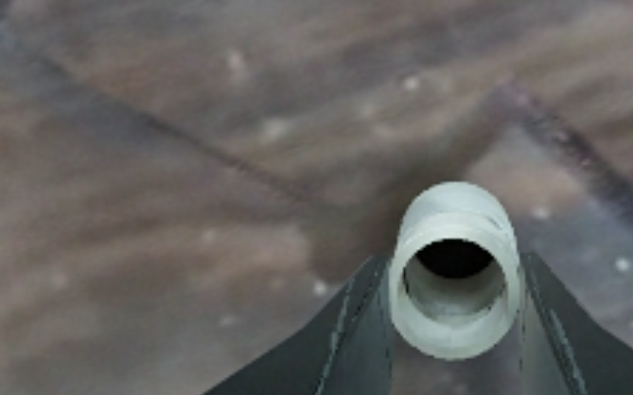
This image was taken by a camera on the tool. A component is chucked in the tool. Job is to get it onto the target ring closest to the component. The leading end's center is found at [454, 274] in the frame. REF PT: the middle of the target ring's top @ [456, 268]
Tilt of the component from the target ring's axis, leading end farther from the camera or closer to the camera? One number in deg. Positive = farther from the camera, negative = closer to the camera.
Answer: 5
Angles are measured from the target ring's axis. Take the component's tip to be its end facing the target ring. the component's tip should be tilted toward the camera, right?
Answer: yes
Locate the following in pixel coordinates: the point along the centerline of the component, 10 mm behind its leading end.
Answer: [453, 292]
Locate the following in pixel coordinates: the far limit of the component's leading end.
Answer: [452, 337]
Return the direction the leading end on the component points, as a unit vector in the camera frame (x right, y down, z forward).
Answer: [0.00, -0.04, 1.00]
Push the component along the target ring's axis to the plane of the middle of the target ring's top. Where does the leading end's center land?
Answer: [454, 269]
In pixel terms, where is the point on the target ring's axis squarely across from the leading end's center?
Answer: [455, 272]
